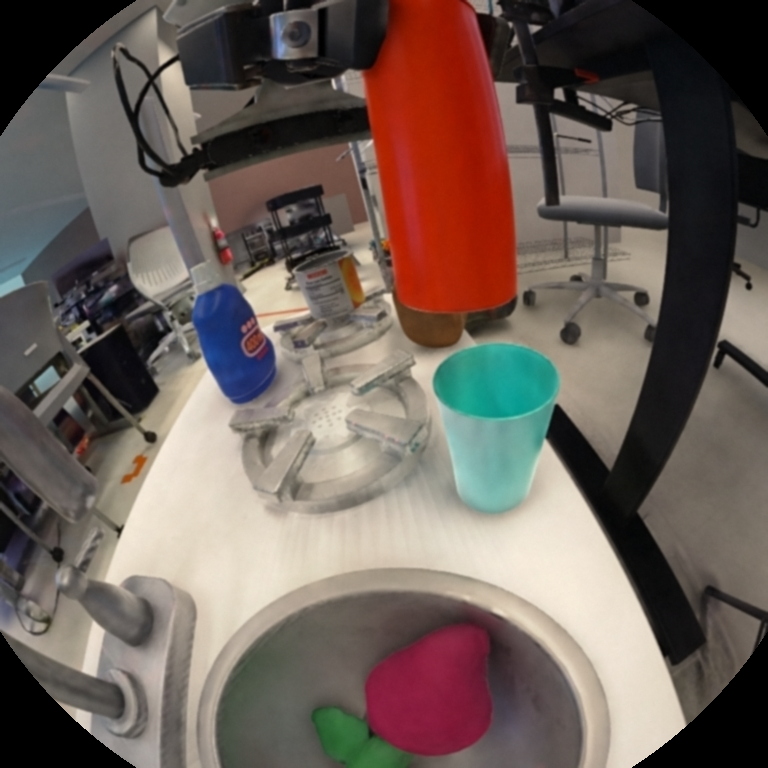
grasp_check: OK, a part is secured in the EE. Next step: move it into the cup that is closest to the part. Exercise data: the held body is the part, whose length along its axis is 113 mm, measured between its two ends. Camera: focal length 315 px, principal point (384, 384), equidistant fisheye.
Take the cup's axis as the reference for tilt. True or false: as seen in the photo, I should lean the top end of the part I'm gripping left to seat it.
True

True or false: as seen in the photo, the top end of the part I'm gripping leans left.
False

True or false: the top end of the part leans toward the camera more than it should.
False

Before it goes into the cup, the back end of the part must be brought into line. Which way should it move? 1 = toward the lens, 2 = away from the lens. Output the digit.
1

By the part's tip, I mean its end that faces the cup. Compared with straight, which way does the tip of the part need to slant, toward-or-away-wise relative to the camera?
Away from the camera

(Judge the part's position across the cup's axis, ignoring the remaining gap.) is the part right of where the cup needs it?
no

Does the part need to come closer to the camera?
No.

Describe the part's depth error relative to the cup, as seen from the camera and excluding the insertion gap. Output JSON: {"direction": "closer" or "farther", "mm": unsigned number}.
{"direction": "closer", "mm": 8}

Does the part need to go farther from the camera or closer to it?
Farther from the camera, by 8 mm.
